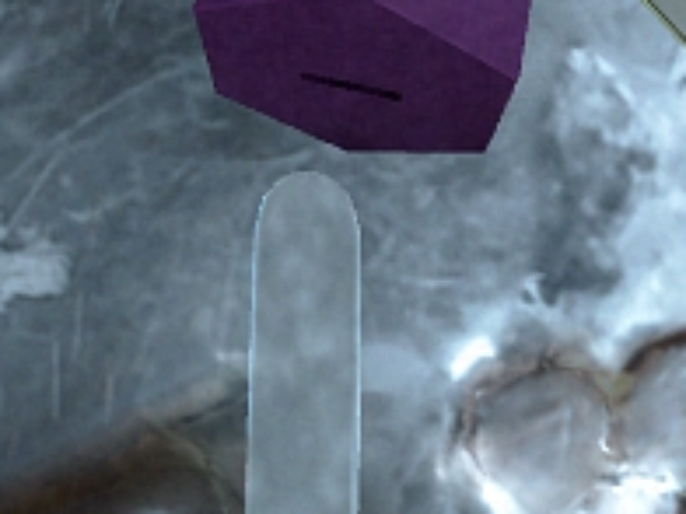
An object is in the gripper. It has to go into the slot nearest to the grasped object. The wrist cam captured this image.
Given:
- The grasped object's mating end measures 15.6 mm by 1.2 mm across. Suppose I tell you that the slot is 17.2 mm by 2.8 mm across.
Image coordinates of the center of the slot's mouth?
(350, 86)
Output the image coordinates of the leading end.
(307, 172)
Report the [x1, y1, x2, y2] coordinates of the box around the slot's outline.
[298, 71, 403, 101]
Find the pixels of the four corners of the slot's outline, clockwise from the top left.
(298, 71), (403, 94), (401, 101), (299, 79)
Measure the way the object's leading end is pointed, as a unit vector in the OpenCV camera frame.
[0.03, -0.95, 0.31]
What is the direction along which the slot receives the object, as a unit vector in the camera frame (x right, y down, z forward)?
[0.26, -0.93, 0.26]
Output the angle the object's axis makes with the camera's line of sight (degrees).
67.2
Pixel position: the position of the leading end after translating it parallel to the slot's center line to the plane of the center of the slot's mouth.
(333, 74)
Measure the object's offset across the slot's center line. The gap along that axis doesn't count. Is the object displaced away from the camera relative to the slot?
No
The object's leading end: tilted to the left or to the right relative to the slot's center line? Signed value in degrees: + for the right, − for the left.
-13.1
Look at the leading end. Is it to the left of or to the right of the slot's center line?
Left
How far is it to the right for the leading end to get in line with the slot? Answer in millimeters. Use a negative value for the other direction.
3
